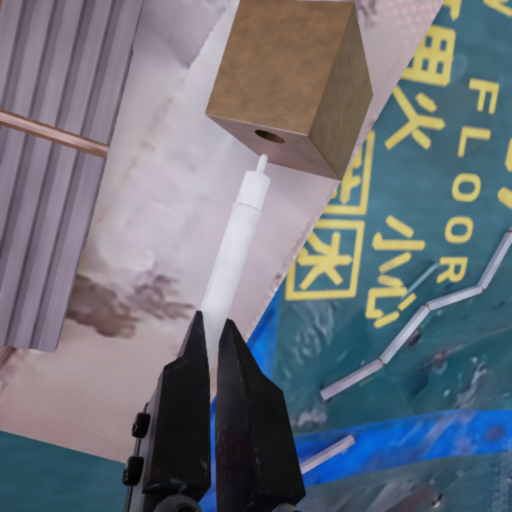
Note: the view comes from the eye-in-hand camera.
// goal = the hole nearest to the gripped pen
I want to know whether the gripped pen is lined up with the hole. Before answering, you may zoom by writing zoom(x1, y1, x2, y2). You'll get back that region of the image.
zoom(200, 70, 380, 250)
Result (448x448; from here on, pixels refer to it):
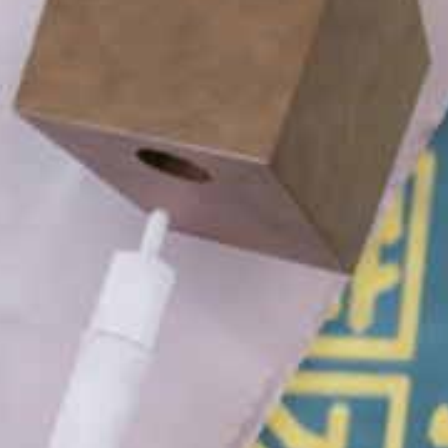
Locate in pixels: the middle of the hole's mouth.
(174,166)
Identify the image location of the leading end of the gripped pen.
(162,210)
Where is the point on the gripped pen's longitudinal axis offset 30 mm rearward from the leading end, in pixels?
(99,403)
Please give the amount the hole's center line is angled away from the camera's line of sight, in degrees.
77°
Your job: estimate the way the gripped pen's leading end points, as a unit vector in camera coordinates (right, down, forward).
[0.31, -0.95, 0.05]
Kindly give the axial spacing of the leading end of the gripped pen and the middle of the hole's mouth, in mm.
7.7 mm
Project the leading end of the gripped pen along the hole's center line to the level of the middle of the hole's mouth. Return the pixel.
(179,159)
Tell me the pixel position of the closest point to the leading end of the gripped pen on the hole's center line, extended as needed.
(158,215)
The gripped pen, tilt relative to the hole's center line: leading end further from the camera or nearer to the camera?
further
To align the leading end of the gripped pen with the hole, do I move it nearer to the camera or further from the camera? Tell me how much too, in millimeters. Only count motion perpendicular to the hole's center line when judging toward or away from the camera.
further, 5.0 mm
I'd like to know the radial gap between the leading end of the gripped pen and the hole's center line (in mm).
5.0 mm
